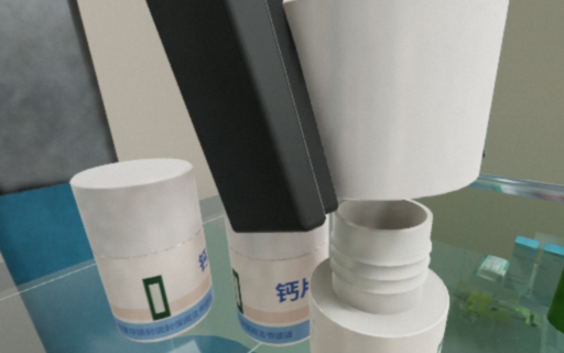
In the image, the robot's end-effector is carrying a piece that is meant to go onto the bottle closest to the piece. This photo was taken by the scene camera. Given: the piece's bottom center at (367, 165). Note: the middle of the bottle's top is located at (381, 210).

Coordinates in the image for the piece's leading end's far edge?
(371, 145)

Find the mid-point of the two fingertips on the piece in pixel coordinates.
(372, 187)

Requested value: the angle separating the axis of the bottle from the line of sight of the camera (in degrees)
68 deg

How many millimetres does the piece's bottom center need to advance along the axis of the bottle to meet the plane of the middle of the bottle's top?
16 mm

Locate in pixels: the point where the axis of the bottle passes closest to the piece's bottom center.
(385, 151)

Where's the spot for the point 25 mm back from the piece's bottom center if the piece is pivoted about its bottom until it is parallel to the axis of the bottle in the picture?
(375, 25)

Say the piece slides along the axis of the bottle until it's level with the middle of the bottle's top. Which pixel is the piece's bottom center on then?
(364, 234)

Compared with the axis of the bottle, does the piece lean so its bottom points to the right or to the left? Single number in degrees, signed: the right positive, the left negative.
1

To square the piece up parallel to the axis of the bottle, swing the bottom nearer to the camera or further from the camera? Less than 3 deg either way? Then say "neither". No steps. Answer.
neither

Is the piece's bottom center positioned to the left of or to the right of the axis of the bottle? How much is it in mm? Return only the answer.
Left, 4 mm

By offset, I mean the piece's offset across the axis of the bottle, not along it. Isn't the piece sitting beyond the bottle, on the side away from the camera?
No

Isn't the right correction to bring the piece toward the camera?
No

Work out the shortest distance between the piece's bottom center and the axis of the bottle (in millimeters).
15 mm
